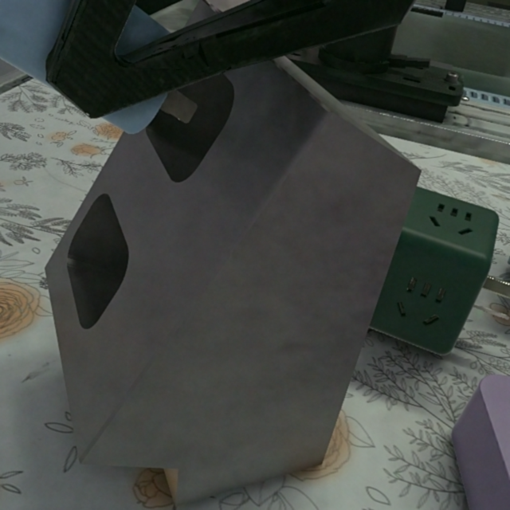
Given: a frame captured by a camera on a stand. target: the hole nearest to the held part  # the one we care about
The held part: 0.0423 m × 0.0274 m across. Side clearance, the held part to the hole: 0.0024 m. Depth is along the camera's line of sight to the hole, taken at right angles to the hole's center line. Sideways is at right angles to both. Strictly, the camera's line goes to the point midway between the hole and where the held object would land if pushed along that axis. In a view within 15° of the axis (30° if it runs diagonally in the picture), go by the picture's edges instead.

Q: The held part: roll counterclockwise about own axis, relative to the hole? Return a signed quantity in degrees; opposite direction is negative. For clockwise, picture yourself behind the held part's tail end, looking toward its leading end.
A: 14
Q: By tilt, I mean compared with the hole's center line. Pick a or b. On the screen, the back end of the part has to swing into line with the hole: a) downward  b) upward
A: a
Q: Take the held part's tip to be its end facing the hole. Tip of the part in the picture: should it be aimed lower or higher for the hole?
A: higher
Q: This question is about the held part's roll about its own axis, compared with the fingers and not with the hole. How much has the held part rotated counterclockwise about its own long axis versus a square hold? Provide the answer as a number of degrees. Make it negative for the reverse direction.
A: 13
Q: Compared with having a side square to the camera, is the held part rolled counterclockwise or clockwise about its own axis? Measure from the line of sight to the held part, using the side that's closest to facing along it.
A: Counterclockwise
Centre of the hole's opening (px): (185, 111)
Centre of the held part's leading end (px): (183, 110)
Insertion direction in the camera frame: [0.74, 0.27, 0.62]
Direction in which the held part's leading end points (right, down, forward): [0.68, 0.35, 0.64]
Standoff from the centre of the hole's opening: 0.0006 m
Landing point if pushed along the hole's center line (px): (185, 110)
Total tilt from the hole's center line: 6 deg
